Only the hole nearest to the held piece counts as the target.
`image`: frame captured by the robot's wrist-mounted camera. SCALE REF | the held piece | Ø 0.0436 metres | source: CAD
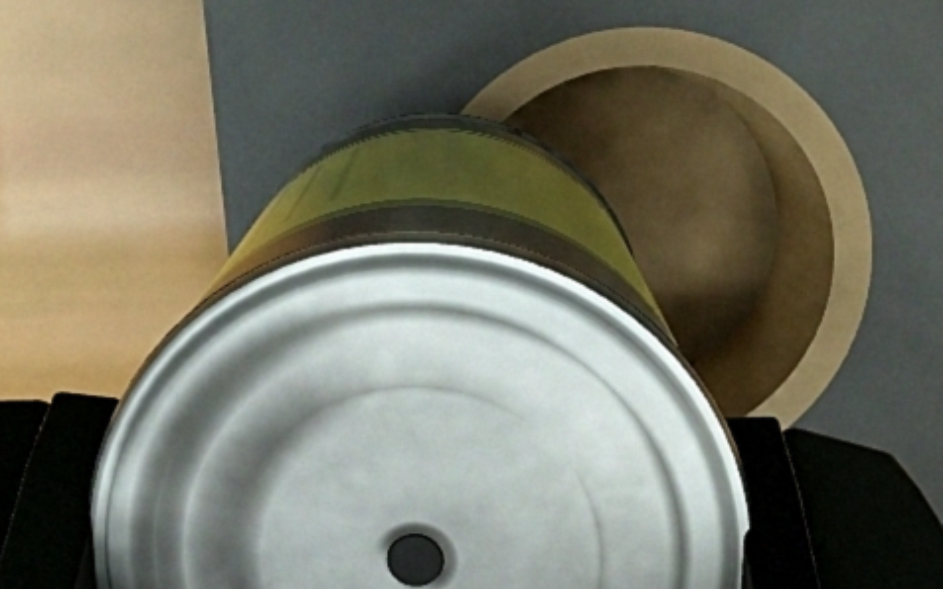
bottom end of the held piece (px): (435, 314)
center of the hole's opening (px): (635, 263)
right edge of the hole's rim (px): (833, 265)
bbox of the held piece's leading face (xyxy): [234, 111, 638, 501]
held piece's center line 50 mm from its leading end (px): (420, 499)
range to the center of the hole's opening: 16.2 cm
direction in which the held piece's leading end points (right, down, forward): [0.06, -0.28, 0.96]
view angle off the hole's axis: 11°
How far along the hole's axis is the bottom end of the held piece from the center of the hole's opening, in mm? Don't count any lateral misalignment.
Can't tell exactly from nearly end-on: roughly 10 to 27 mm. A look from the side would help.
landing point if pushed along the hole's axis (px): (438, 290)
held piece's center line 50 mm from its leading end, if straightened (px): (413, 446)
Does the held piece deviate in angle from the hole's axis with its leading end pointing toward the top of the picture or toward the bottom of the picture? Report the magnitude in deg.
up, 5°
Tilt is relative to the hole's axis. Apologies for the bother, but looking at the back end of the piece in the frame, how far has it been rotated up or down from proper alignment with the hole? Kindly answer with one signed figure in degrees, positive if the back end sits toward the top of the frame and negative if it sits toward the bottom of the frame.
-5°
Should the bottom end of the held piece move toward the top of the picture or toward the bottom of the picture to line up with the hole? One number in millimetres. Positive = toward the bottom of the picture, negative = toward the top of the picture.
-4
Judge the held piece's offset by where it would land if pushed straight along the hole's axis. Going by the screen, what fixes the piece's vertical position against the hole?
Bring it higher
